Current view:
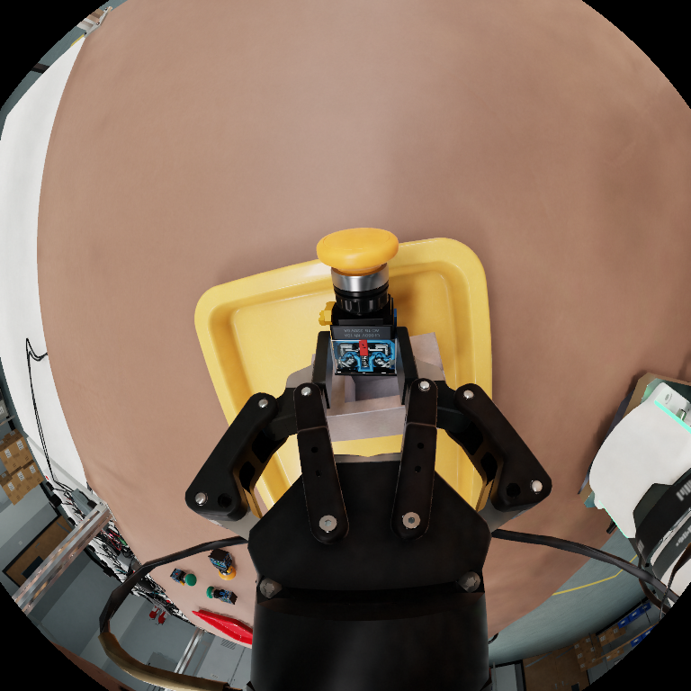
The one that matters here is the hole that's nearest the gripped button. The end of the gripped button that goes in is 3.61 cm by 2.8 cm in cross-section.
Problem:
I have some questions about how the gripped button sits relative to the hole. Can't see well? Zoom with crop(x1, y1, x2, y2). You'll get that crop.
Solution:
crop(170, 220, 450, 500)
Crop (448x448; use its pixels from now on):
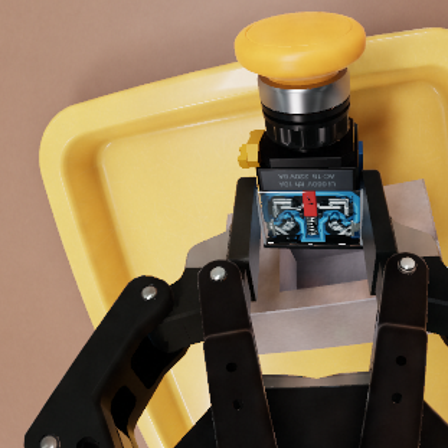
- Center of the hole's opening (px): (324, 253)
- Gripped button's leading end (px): (316, 223)
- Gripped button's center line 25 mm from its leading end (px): (311, 170)
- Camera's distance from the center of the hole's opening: 19.6 cm
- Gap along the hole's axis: 22.1 mm
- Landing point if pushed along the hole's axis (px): (328, 252)
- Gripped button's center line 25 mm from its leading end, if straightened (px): (299, 181)
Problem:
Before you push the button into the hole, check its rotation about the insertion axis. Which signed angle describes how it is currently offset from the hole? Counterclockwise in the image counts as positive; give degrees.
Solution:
-5°
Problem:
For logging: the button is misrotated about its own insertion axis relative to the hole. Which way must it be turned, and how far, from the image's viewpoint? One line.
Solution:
counterclockwise 5 degrees
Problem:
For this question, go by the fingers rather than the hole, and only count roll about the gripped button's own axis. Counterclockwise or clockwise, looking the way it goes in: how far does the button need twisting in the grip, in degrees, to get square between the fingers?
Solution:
counterclockwise, 7 degrees
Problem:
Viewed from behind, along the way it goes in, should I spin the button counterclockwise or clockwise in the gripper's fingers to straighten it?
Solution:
counterclockwise
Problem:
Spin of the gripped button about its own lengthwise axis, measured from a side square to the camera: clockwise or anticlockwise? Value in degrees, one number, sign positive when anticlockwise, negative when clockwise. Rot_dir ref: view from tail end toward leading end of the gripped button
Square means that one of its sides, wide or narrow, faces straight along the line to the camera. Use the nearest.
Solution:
-7
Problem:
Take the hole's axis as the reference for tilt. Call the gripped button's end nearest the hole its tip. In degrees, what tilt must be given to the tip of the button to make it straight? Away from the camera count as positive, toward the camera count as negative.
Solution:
+8°
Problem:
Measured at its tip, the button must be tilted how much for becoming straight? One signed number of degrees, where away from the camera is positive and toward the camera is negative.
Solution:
+8°
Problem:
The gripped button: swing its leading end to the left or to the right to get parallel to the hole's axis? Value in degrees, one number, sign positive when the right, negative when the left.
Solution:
13
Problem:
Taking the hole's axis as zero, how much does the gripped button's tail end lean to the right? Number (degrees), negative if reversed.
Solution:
13
